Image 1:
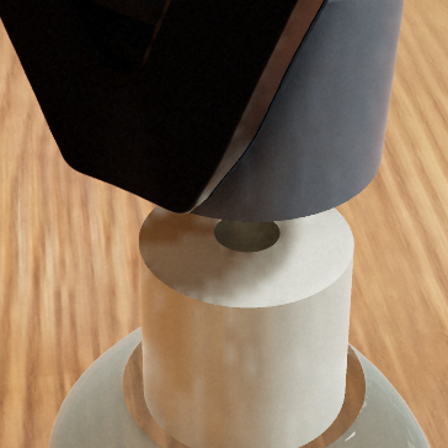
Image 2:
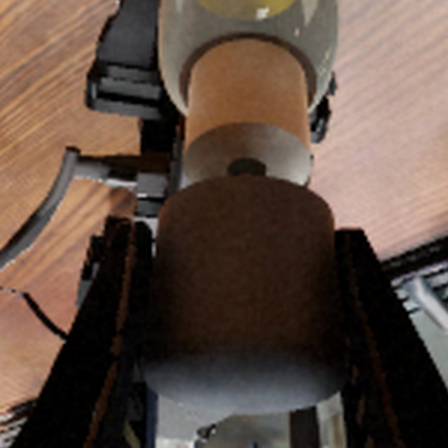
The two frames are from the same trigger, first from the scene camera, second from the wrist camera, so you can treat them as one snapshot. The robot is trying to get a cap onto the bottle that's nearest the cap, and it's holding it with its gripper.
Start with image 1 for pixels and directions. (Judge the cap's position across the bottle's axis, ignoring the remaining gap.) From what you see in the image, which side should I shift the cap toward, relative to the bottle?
The right
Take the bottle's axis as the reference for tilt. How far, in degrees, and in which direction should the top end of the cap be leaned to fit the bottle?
3° to the left
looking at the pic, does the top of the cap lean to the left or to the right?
right
